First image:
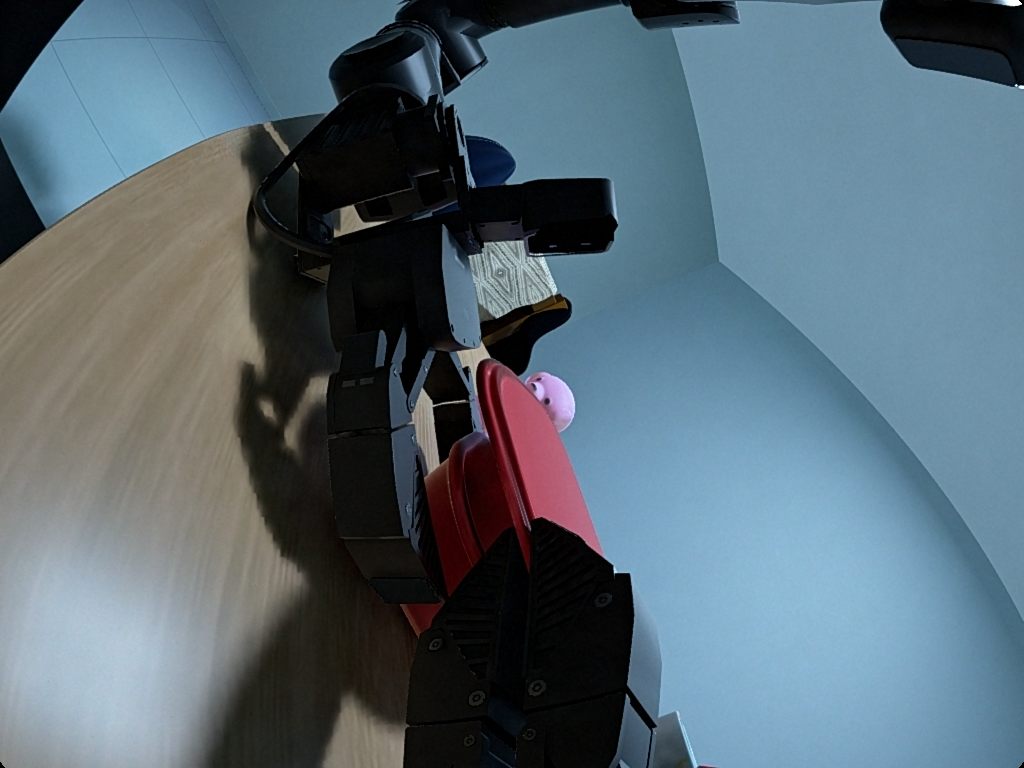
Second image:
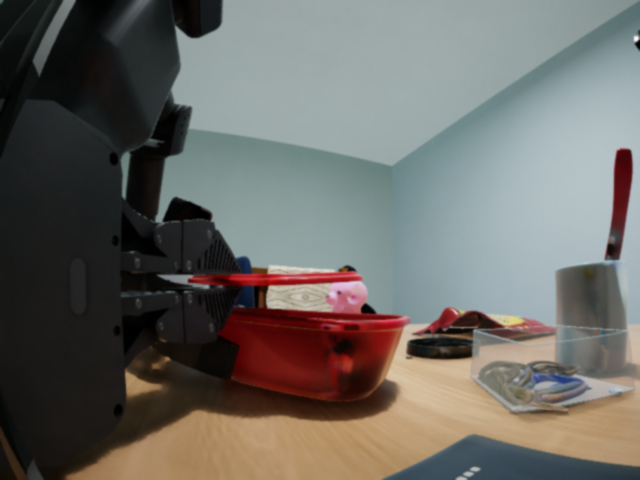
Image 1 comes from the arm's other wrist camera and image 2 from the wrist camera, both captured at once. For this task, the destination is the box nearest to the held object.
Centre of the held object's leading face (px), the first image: (553, 512)
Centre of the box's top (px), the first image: (534, 574)
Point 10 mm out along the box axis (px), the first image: (552, 568)
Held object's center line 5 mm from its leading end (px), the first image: (563, 509)
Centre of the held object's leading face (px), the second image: (267, 282)
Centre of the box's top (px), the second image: (305, 313)
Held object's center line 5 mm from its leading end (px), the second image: (267, 276)
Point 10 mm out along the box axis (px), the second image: (306, 301)
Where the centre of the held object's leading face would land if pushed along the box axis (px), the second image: (266, 310)
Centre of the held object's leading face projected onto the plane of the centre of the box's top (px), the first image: (508, 529)
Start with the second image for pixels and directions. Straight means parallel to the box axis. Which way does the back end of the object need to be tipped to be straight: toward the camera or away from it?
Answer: The back end needs to be tipped away from the camera.
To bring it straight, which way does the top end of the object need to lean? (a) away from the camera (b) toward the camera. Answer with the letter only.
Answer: a
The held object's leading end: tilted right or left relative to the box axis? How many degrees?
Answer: 5° right
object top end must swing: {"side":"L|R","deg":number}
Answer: {"side":"R","deg":5}
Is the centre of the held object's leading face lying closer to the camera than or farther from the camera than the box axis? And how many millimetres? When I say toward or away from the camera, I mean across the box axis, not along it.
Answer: 7 mm farther
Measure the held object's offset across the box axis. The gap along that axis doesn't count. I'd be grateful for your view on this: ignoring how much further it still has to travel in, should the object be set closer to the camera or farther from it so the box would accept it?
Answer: closer
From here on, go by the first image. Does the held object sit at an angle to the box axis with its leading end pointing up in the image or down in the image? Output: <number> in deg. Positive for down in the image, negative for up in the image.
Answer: 0
